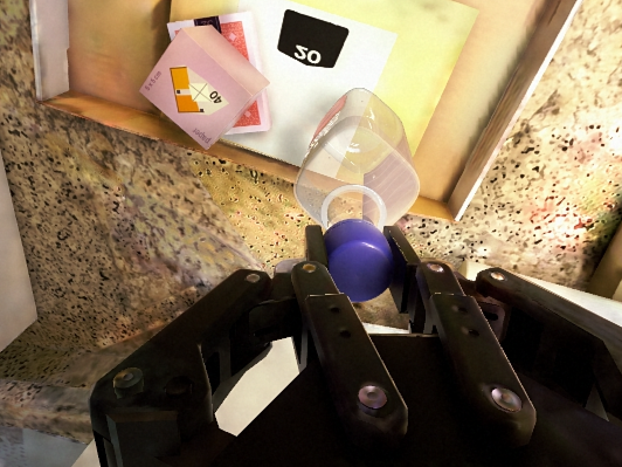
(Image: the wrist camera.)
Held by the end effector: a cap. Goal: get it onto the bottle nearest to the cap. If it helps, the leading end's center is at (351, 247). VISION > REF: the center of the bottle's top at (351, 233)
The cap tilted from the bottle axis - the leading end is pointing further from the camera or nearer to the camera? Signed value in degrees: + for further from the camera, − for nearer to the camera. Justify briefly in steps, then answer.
Leading end at (351, 247)
20 mm back along its center line: (358, 271)
If it were straight, that would be at (349, 275)
The difference has a component of 3.6 px nearer to the camera
At about 2.04 px/mm, that's 3.6 / 2.04 = 1.8 mm
Its tail end leans asin(1.8 / 20) = 5° that way, so its leading end points further from the camera
Answer: 5

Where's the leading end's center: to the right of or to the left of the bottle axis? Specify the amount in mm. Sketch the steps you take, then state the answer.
Leading end at (351, 247), bottle at (351, 233)
Gap along the axis ≈ 8.4 mm
Pushed straight on, it lands at (352, 237)
Its miss has a component of 1.0 px to the right
Scale that way ≈ 2.17 px/mm
Offset = 1.0 / 2.17 = 0.5 mm
Answer: right, 0.5 mm

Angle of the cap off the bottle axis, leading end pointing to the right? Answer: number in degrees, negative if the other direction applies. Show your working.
Leading end at (351, 247)
20 mm back along its center line: (358, 271)
If it were straight, that would be at (349, 275)
The difference has a component of 8.8 px to the right
At about 2.54 px/mm, that's 8.8 / 2.54 = 3.5 mm
Its tail end leans asin(3.5 / 20) = 10° that way, so its leading end points to the left
Answer: -10

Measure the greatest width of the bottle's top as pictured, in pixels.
50 px

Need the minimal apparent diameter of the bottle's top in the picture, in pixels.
42 px

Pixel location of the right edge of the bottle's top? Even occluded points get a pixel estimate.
(377, 235)

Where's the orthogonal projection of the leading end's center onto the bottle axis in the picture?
(351, 243)
